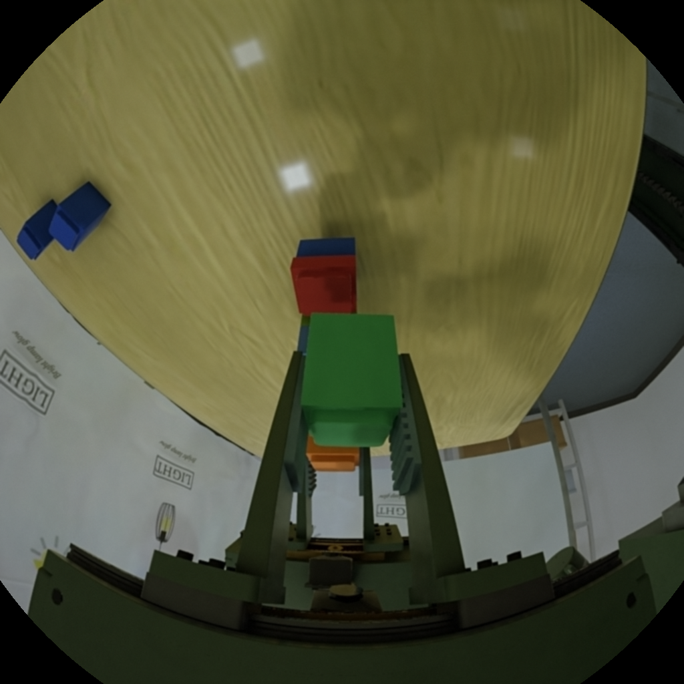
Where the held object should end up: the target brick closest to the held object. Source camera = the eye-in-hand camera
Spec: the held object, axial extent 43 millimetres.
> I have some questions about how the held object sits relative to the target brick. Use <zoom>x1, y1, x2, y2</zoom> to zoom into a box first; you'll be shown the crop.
<zoom>220, 210, 520, 510</zoom>
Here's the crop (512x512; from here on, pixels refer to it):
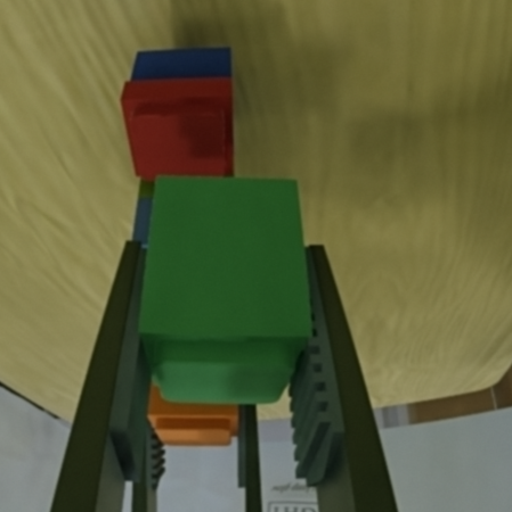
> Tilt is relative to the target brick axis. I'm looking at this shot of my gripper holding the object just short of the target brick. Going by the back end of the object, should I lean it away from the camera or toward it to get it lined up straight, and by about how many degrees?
Toward the camera, 2°
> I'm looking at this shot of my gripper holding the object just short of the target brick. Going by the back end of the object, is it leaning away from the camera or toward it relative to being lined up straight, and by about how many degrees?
Away from the camera, 2°
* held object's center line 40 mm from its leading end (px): (222, 372)
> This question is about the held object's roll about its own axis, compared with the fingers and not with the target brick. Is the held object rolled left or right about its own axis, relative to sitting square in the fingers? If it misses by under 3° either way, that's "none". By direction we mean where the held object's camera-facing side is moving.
none
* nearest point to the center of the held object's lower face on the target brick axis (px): (172, 227)
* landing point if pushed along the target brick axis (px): (224, 141)
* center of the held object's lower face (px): (224, 219)
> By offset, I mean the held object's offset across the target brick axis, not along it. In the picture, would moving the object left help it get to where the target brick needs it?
Yes
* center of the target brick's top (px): (179, 150)
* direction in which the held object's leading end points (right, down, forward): [0.03, -0.80, 0.59]
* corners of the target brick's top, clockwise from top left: (127, 116), (224, 113), (225, 181), (140, 182)
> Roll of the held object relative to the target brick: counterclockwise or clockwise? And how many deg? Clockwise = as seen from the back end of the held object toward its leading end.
clockwise, 3°
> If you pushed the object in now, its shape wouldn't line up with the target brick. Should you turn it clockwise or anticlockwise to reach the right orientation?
Turn it anticlockwise.
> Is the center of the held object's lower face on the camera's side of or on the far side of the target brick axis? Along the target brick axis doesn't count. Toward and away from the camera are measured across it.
camera's side
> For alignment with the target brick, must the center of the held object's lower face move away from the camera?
yes
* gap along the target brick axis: 28.9 mm
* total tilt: 2°
